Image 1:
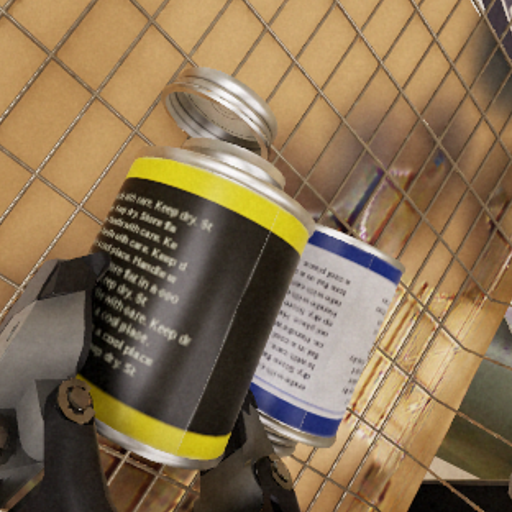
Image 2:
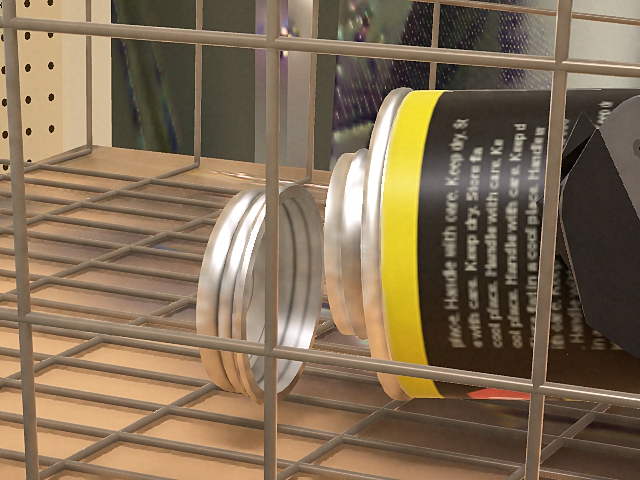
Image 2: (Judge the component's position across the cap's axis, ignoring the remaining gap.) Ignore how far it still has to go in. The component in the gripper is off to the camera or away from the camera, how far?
Away from the camera, 7.9 mm.
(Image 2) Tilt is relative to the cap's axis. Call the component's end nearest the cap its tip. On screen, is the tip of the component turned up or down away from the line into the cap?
down
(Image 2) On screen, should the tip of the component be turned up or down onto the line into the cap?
up
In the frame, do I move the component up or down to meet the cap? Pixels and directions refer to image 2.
down
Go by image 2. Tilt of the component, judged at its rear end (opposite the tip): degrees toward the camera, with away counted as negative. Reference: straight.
-5°
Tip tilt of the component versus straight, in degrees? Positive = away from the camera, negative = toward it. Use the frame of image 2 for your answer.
-5°
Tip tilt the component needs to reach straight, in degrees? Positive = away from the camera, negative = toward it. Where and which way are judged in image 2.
+5°
